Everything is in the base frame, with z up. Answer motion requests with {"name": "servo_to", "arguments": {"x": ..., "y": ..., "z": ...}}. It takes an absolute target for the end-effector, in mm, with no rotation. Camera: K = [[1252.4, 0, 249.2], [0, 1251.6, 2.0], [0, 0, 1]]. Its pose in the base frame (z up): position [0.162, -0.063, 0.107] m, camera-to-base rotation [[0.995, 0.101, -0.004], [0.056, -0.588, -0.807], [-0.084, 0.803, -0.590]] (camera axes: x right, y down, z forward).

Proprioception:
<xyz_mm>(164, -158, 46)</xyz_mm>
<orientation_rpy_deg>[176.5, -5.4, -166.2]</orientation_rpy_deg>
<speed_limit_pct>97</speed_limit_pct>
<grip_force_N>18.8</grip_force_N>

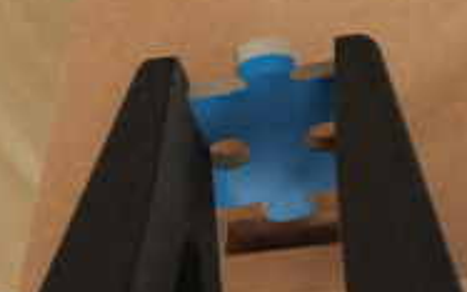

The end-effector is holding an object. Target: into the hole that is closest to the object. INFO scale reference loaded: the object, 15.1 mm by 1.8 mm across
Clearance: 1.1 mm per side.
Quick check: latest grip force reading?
18.8 N
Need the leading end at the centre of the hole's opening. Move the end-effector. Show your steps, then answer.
Now at (164, -158, 46)
Move by (1, -4, 0)
x: 164 + 1 = 165
y: -158 - 4 = -162
z: 46 + 0 = 46
Answer: {"name": "servo_to", "arguments": {"x": 165, "y": -162, "z": 46}}
